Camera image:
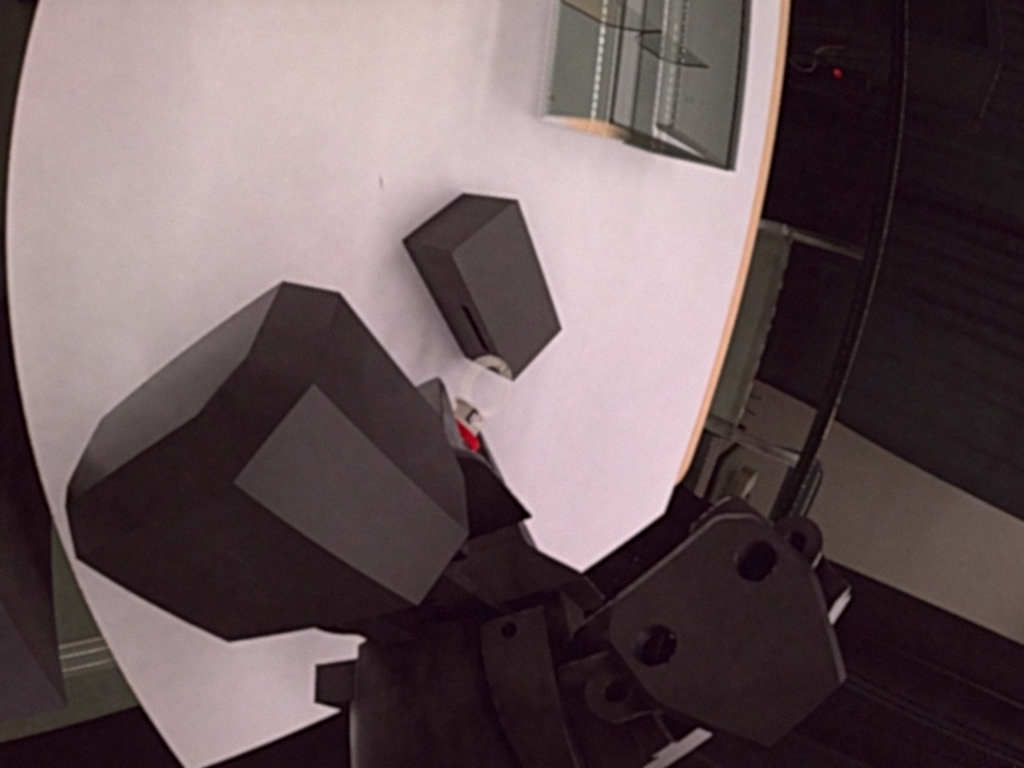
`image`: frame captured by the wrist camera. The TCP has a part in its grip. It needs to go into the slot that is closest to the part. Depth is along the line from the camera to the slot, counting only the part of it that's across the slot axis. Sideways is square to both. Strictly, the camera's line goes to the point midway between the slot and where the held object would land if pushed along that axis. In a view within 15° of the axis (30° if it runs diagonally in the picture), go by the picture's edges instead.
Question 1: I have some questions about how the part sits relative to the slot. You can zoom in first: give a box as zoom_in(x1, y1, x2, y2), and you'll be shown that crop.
zoom_in(400, 250, 620, 470)
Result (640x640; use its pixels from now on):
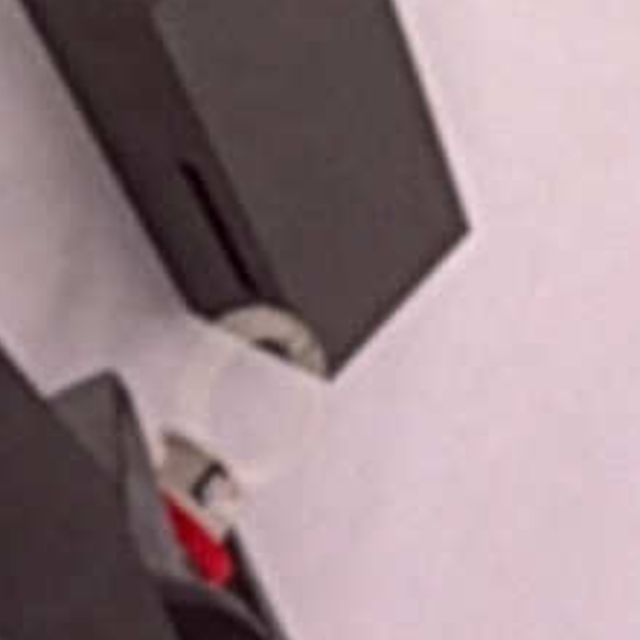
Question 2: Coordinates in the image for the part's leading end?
[306, 334]
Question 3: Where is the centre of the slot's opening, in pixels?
[220, 230]
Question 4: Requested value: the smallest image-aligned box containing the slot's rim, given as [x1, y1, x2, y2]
[174, 157, 263, 299]
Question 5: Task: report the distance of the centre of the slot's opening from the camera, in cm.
17.7 cm
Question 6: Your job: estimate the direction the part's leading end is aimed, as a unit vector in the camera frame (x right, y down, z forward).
[0.57, -0.74, 0.36]
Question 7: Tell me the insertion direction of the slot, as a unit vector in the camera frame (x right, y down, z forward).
[0.64, -0.69, 0.34]
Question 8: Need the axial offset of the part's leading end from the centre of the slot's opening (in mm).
0.8 mm
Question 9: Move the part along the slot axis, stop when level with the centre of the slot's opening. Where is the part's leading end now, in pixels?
[310, 330]
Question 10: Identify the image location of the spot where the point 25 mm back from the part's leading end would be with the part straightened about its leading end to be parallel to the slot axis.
[172, 474]
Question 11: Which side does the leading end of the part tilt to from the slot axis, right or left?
Left
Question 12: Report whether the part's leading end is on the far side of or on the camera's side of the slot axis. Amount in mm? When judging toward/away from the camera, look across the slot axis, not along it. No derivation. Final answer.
Far side, 2.5 mm
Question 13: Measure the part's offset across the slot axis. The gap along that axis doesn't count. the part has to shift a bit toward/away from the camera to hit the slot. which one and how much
toward, 2.5 mm
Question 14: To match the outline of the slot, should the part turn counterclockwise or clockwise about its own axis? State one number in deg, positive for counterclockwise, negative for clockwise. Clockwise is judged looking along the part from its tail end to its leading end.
-8
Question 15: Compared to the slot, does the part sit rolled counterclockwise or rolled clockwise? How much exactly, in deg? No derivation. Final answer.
Counterclockwise, 8°
